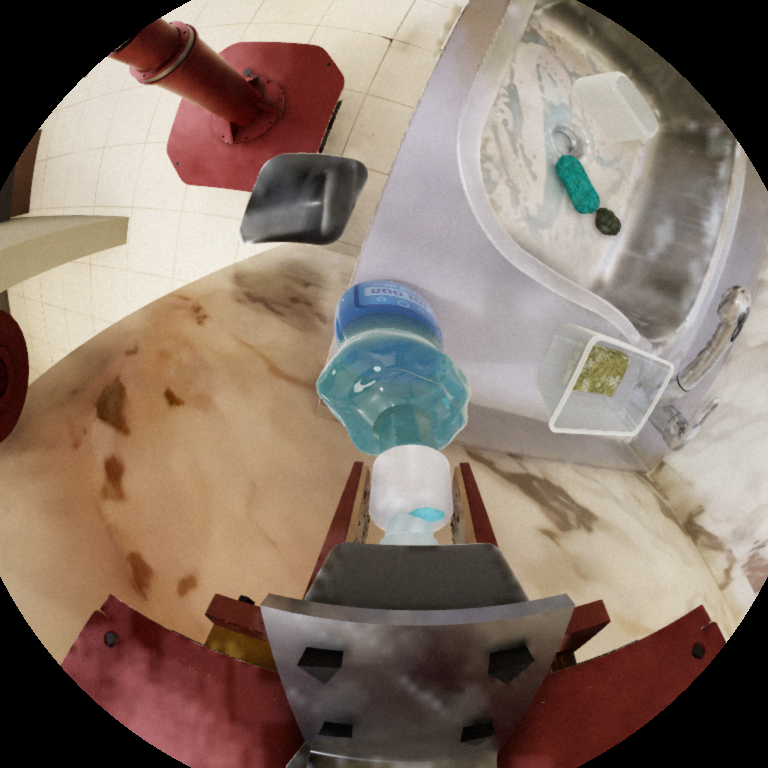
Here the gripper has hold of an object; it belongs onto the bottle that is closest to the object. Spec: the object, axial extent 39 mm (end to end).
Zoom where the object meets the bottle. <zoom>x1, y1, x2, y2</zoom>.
<zoom>330, 410, 490, 570</zoom>
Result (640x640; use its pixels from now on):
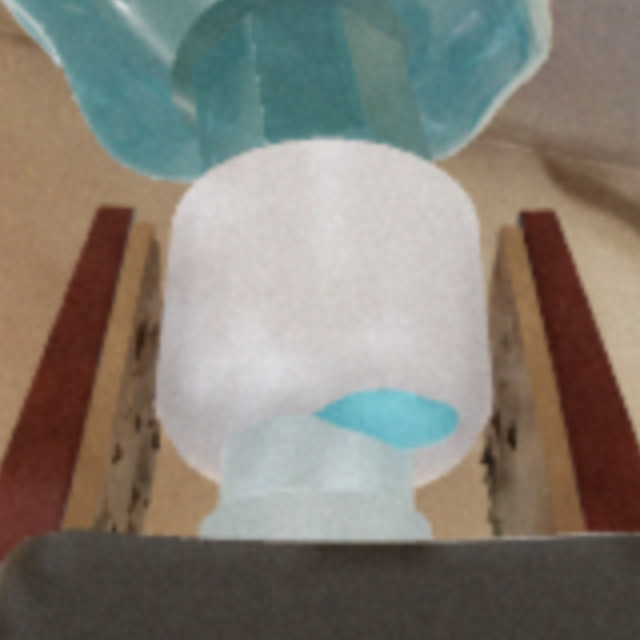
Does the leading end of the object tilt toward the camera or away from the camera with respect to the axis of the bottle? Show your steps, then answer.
If it were straight, the object would be seen about 49° from end-on
It's seen about 53° from end-on
Its back end leans 53 - 49 = 4° away from the camera, so its leading end points toward the camera
=> Toward
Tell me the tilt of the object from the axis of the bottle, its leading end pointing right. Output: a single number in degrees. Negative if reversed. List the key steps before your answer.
Leading end at (324, 241)
30 mm back along its center line: (322, 510)
If it were straight, that would be at (366, 498)
The difference has a component of 46.5 px left
At about 11.82 px/mm, that's 46.5 / 11.82 = 3.9 mm
Its back end leans asin(3.9 / 30) = 7° that way, so its leading end points right
=> +7
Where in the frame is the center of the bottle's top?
(319, 215)
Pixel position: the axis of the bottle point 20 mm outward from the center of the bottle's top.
(345, 371)
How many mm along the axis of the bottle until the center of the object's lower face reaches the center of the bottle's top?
4.0 mm
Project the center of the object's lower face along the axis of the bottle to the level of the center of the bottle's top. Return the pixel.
(320, 212)
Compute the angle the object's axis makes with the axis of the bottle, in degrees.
8 degrees
